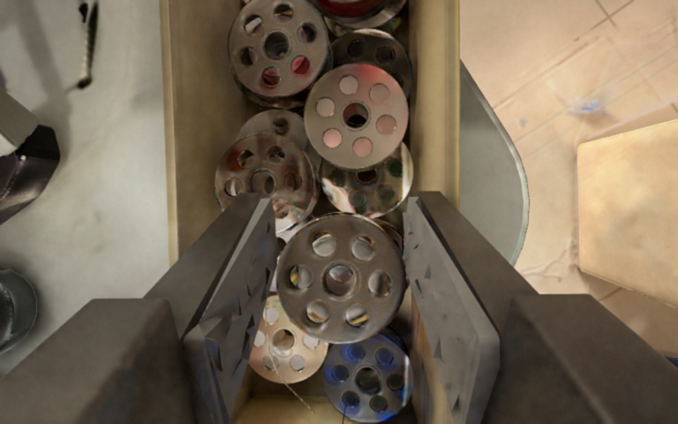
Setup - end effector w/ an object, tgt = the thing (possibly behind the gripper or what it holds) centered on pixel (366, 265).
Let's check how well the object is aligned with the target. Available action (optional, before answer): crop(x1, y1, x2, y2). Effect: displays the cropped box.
crop(170, 130, 430, 390)
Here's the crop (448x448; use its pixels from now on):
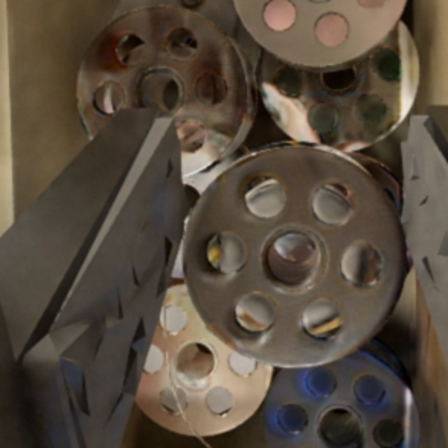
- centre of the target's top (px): (338, 232)
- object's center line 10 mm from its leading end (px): (294, 257)
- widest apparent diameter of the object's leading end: 197 px
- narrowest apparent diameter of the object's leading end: 192 px
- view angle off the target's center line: 10°
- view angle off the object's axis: 13°
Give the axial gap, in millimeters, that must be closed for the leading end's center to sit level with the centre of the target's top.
Unclear from nearly end-on: probably 17 to 28 mm. A side view would help.
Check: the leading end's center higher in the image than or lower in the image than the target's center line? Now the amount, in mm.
higher, 2 mm
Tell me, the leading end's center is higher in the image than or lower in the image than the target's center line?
higher
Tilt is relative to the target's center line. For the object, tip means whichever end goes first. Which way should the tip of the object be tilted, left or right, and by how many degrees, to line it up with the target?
Right, 4 degrees
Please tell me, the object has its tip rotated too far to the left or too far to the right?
Too far to the left.
